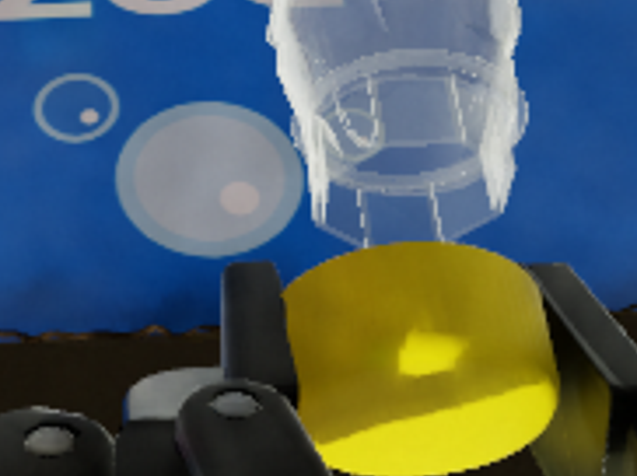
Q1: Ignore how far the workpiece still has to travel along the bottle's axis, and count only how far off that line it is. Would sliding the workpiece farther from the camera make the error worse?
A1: No
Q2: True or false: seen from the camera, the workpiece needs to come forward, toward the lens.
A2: False
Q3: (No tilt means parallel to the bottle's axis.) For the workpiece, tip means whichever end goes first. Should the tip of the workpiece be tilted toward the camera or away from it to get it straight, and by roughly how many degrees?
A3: Toward the camera, 3°
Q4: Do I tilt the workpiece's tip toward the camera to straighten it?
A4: Yes.
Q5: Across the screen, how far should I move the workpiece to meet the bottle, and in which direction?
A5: 3.7 mm to the right
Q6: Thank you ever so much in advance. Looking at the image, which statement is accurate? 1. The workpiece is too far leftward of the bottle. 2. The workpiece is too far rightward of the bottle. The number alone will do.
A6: 1
